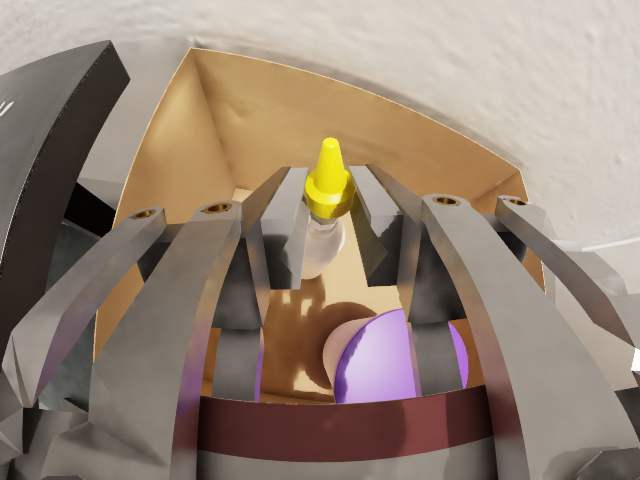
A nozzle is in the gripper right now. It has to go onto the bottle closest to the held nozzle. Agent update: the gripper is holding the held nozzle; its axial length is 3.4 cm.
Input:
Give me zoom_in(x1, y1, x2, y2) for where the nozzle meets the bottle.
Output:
zoom_in(250, 110, 380, 240)
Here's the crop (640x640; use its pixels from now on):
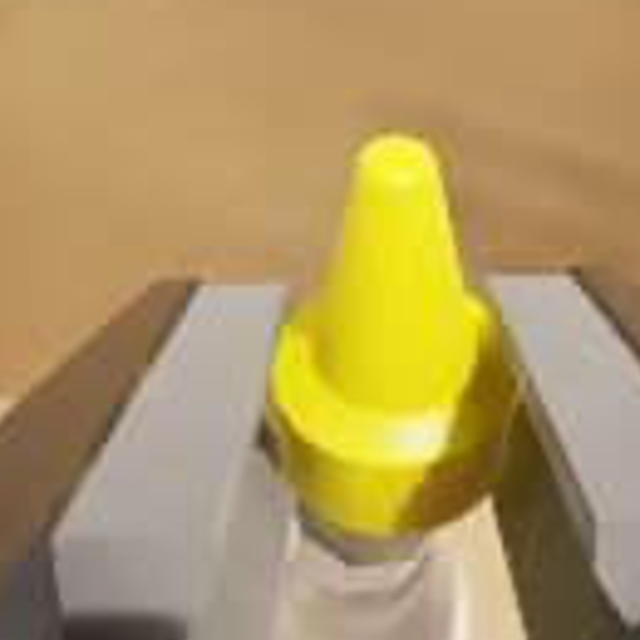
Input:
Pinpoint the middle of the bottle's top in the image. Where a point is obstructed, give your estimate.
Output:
(367, 495)
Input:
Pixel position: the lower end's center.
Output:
(392, 442)
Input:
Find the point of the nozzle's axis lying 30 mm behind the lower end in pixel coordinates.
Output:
(396, 197)
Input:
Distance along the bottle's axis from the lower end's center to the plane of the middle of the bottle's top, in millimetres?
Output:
13.9 mm
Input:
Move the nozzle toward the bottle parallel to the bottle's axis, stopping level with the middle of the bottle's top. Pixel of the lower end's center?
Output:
(370, 499)
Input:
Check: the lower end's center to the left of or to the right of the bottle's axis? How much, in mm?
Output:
right, 0.4 mm
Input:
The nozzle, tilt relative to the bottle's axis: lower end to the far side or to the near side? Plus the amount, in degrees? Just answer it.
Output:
near side, 8°
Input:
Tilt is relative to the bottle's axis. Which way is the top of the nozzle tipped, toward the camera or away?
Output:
away
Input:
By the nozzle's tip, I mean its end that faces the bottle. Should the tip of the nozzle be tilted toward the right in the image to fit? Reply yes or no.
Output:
no
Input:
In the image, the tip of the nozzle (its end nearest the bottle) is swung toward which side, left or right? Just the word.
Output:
right
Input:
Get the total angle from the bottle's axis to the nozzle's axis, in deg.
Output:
14°
